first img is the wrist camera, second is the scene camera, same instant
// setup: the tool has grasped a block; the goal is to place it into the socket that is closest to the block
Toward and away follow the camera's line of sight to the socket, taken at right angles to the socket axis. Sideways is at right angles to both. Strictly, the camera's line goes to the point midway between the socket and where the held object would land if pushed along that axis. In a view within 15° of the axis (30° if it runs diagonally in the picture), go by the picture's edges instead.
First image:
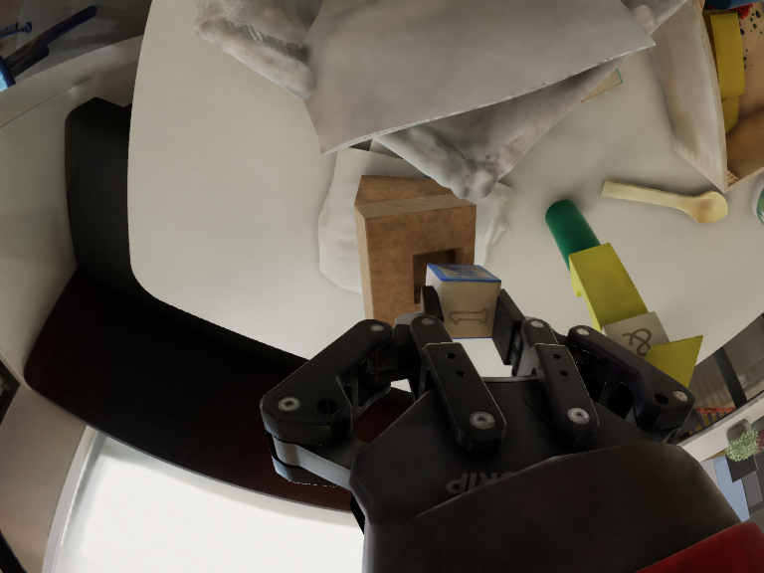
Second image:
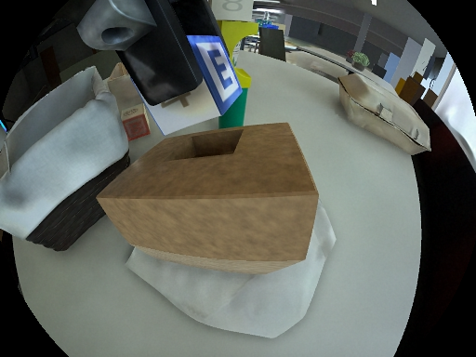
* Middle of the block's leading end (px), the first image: [451, 290]
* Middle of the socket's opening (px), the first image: [439, 275]
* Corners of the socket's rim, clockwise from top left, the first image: [412, 254], [464, 246], [462, 294], [414, 304]
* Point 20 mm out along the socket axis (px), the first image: [454, 291]
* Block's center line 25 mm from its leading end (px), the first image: [465, 306]
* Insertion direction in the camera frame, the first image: [-0.26, -0.44, 0.86]
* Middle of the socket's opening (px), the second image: [206, 143]
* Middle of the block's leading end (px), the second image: [205, 111]
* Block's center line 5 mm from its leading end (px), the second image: [200, 101]
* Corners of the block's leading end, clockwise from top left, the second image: [163, 136], [193, 109], [243, 91], [223, 115]
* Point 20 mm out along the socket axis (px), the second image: [196, 101]
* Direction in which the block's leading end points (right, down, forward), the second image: [0.36, 0.72, 0.60]
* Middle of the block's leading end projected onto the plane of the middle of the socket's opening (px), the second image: [212, 141]
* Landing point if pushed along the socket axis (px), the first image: [440, 279]
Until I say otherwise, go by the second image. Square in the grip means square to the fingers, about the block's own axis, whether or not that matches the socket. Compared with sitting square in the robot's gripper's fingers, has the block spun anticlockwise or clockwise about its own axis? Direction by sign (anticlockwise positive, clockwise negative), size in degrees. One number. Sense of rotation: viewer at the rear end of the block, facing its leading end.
-1
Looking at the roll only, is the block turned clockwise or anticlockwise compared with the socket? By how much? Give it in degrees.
Clockwise, 8°
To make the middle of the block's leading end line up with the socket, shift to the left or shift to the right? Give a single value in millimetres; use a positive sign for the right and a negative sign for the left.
-3
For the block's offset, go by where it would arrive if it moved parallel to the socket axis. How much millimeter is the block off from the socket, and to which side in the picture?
3 mm to the right
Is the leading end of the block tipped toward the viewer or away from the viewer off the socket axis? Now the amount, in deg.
Away, 5°
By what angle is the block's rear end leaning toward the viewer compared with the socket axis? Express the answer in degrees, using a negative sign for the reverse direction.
5
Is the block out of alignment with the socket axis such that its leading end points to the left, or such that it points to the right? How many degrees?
Right, 13°
